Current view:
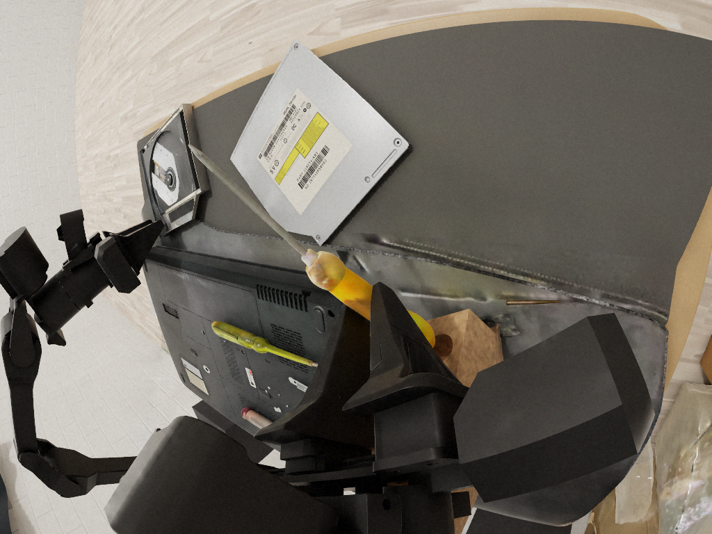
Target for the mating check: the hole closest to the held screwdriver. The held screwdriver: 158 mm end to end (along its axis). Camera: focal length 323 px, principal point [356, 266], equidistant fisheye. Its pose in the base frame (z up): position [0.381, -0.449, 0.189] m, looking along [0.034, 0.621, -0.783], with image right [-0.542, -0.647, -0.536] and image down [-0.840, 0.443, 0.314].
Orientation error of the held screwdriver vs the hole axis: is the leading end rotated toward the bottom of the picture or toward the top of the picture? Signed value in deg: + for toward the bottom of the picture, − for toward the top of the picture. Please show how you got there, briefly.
Leading end at [427, 345]
50 mm back along its center line: [363, 296]
If it were straight, that would be at [362, 297]
The difference has a component of 1.5 px toward the top of the picture
At about 2.04 px/mm, that's 1.5 / 2.04 = 0.7 mm
Its back end leans asin(0.7 / 50) = 1° that way, so its leading end points toward the bottom of the picture
So: 1
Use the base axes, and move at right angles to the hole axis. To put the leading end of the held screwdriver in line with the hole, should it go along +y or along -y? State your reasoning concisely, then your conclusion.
Move toward the bottom of the picture ≈ 0.0 mm, along [-0.34, 0.70, 0.62]
Move to the far side ≈ -6.8 mm, along [0.34, 0.71, -0.61]
y: 0.0 × 0.7 + -6.8 × 0.71 = -4.8 mm
So: -y
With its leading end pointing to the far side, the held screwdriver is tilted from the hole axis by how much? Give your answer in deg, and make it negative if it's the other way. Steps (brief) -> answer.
If it were straight, the held screwdriver would be seen about 51° from end-on
It's seen about 51° from end-on
Its back end leans 51 - 51 = 0°
So: 0
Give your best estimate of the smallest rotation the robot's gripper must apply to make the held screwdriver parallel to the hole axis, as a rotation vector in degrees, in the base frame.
[0, -1, 0]
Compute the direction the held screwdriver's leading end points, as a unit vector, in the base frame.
[-0.88, 0.01, -0.47]
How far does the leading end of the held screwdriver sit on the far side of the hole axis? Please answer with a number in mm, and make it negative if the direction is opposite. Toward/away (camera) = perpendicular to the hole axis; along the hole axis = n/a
6.8
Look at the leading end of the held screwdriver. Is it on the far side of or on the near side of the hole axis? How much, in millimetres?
6.8 mm to the far side
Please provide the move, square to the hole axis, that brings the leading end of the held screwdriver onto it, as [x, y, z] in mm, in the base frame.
[-2.3, -4.8, 4.2]
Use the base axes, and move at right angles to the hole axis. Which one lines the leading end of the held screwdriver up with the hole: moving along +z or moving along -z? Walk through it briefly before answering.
Move toward the bottom of the picture ≈ 0.0 mm, along [-0.34, 0.70, 0.62]
Move to the far side ≈ -6.8 mm, along [0.34, 0.71, -0.61]
z: 0.0 × 0.62 + -6.8 × -0.61 = 4.1 mm
So: +z
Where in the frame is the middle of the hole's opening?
[435, 351]
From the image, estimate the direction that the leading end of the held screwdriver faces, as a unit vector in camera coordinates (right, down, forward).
[0.73, 0.59, 0.35]
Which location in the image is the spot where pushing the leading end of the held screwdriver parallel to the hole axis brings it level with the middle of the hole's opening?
[429, 347]
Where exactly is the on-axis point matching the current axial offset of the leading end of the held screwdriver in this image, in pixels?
[433, 350]
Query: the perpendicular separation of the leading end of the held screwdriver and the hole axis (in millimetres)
6.8
